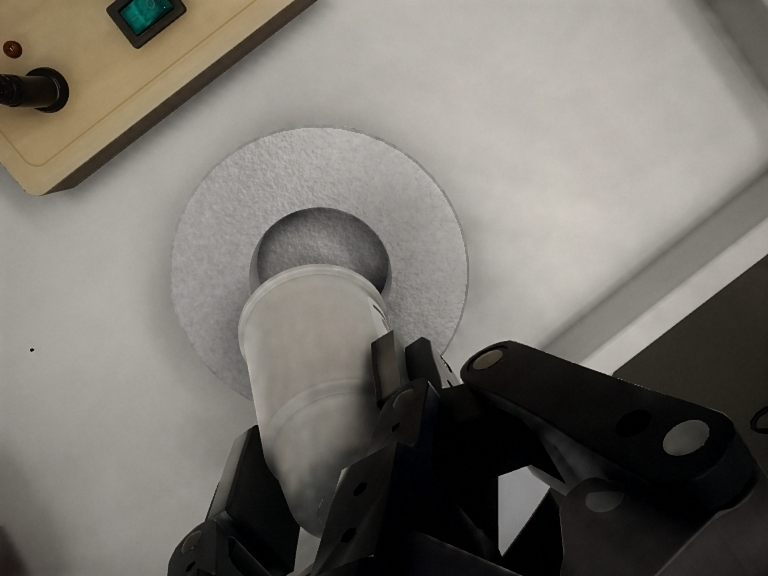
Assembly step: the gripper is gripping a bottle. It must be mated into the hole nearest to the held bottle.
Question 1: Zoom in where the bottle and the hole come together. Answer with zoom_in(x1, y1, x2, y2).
zoom_in(50, 70, 520, 540)
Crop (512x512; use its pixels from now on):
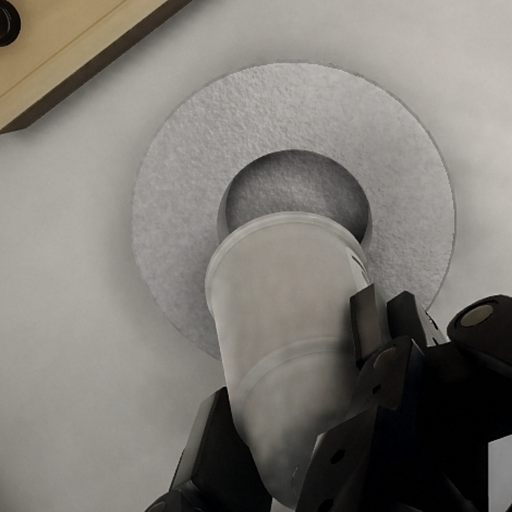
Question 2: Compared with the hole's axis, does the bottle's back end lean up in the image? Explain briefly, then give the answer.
Leading end at (287, 282)
50 mm back along its center line: (314, 406)
If it were straight, that would be at (277, 348)
The difference has a component of 63.7 px down in the image
At about 4.3 px/mm, that's 63.7 / 4.3 = 14.8 mm
Its back end leans asin(14.8 / 50) = 17° that way, so its leading end points up in the image
Final answer: No
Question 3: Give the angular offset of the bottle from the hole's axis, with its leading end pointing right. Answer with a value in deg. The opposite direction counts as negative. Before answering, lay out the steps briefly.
Leading end at (287, 282)
50 mm back along its center line: (314, 406)
If it were straight, that would be at (277, 348)
The difference has a component of 34.9 px right
At about 4.62 px/mm, that's 34.9 / 4.62 = 7.6 mm
Its back end leans asin(7.6 / 50) = 9° that way, so its leading end points left
Final answer: -9
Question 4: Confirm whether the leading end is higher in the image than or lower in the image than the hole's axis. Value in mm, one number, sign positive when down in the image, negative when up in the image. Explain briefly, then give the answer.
Leading end at (287, 282), hole at (295, 227)
Gap along the axis ≈ 22.1 mm
Pushed straight in, it lands at (291, 261)
Its miss has a component of 34.5 px down in the image
Scale that way ≈ 3.21 px/mm
Offset = 34.5 / 3.21 = 10.7 mm
Final answer: +10.7
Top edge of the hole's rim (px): (293, 149)
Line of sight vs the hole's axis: 12°
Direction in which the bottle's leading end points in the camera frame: [-0.20, -0.50, 0.84]
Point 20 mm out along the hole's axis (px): (292, 242)
